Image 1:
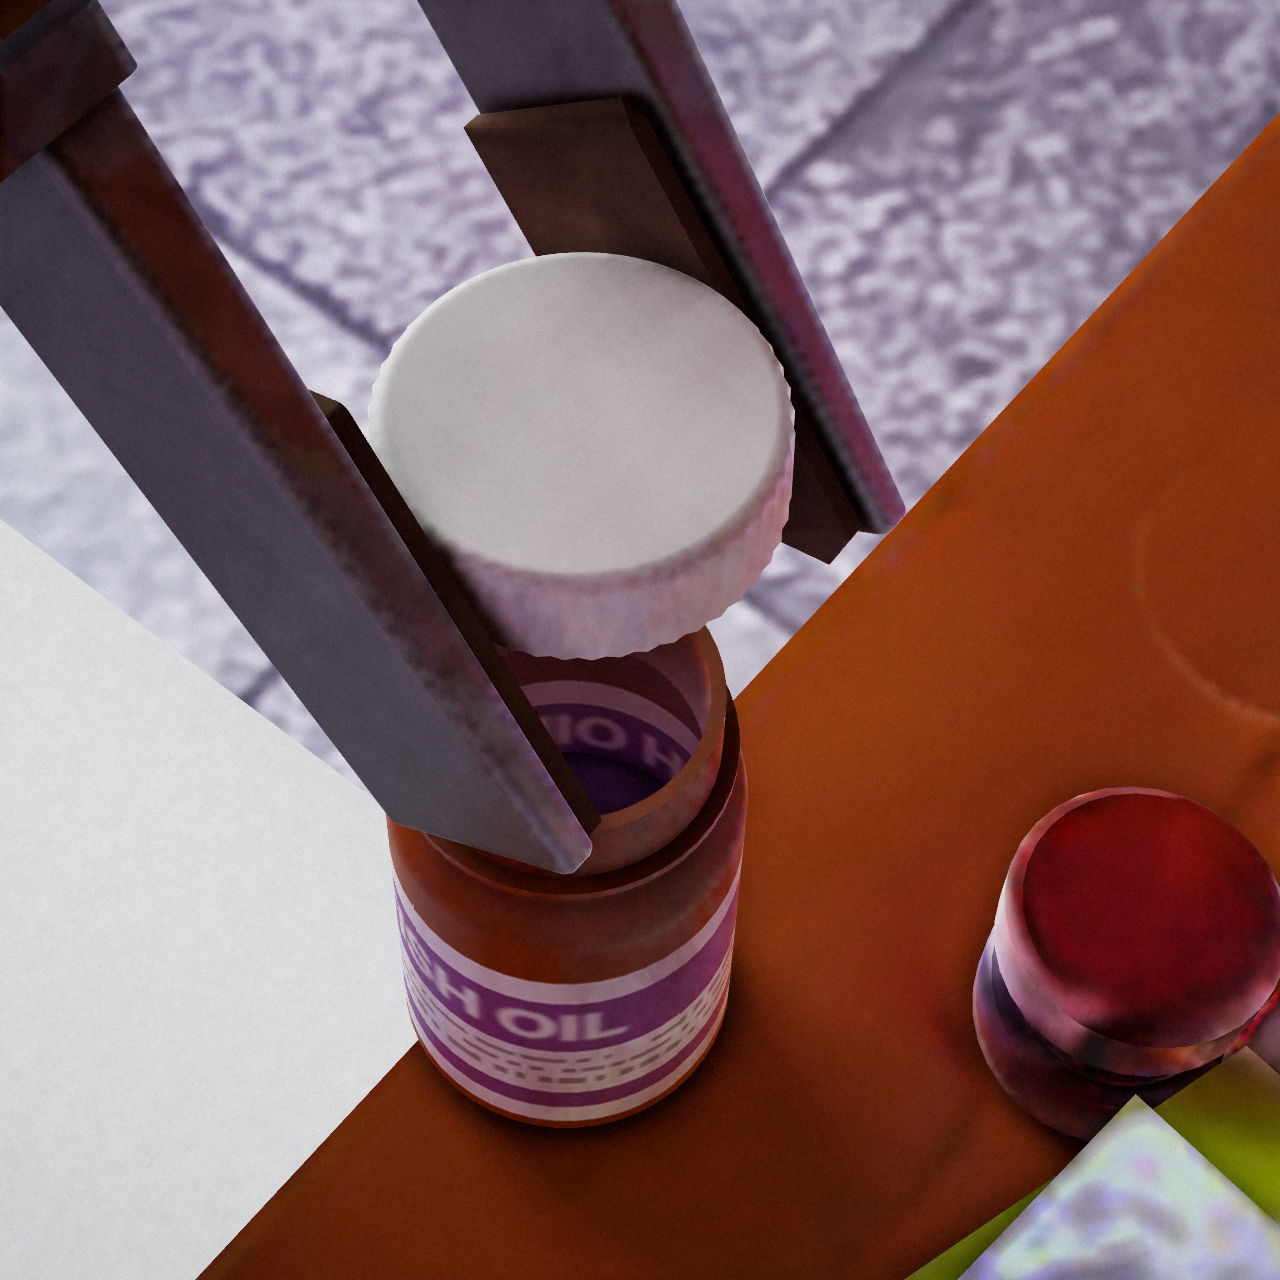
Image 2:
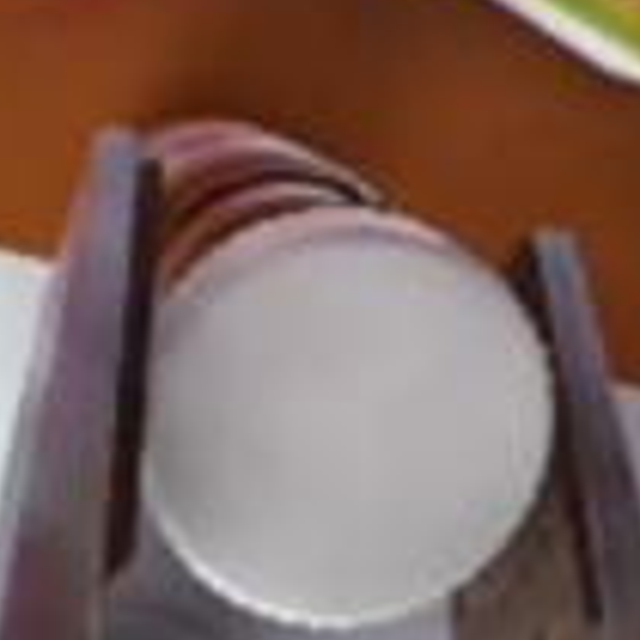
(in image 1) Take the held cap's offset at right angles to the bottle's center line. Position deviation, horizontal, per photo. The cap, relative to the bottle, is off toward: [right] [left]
Right
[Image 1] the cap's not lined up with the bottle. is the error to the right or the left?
to the right
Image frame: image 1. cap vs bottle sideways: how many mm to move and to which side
2 mm, left
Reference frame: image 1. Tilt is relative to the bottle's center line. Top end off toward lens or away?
away
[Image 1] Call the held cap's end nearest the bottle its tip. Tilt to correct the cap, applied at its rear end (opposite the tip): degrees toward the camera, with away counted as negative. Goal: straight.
2.0°
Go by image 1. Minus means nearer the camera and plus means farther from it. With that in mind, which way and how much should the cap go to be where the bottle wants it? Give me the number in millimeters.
-3 mm
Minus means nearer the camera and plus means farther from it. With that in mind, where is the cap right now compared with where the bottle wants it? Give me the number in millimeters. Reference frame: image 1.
+3 mm
